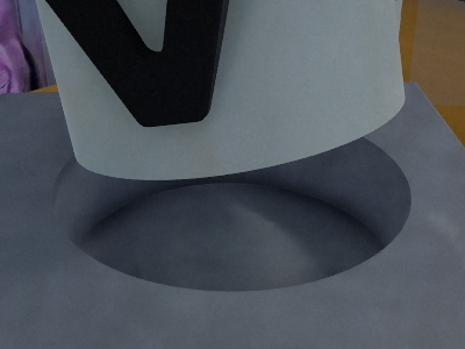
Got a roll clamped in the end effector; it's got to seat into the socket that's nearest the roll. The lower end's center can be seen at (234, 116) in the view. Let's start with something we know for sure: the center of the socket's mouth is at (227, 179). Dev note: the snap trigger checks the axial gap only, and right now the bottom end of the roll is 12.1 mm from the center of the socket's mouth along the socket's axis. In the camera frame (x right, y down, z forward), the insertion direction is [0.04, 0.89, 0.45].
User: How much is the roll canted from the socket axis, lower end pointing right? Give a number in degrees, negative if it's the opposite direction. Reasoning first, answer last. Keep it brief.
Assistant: Lower end at (234, 116)
10 mm back along its center line: (227, 79)
If it were straight, that would be at (234, 80)
The difference has a component of 6.6 px left
At about 3.92 px/mm, that's 6.6 / 3.92 = 1.7 mm
Its rear end leans asin(1.7 / 10) = 10° that way, so its lower end points right
So: +10
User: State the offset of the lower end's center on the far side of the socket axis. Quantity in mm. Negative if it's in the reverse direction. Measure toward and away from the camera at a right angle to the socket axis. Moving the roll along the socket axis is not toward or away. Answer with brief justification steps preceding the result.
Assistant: Lower end at (234, 116), socket at (227, 179)
Gap along the axis ≈ 12.1 mm
Pushed straight in, it lands at (234, 157)
Its miss has a component of 21.8 px farther from the camera
Scale that way ≈ 1.86 px/mm
Offset = 21.8 / 1.86 = 11.7 mm
So: +11.7
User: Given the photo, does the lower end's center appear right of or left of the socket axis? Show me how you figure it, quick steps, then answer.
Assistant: Lower end at (234, 116), socket at (227, 179)
Gap along the axis ≈ 12.1 mm
Pushed straight in, it lands at (234, 157)
Its miss has a component of 6.7 px right
Scale that way ≈ 3.83 px/mm
Offset = 6.7 / 3.83 = 1.7 mm
So: right
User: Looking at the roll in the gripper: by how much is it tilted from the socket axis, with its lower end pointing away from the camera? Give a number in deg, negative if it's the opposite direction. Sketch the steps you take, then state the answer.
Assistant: If it were straight, the roll would be seen about 65° from end-on
It's seen about 74° from end-on
Its rear end leans 74 - 65 = 9° farther from the camera, so its lower end points closer to the camera
So: -9
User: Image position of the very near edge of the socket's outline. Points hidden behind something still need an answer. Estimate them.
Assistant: (227, 291)
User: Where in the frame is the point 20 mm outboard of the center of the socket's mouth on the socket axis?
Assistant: (227, 107)
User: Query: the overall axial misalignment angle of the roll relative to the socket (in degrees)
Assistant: 13°
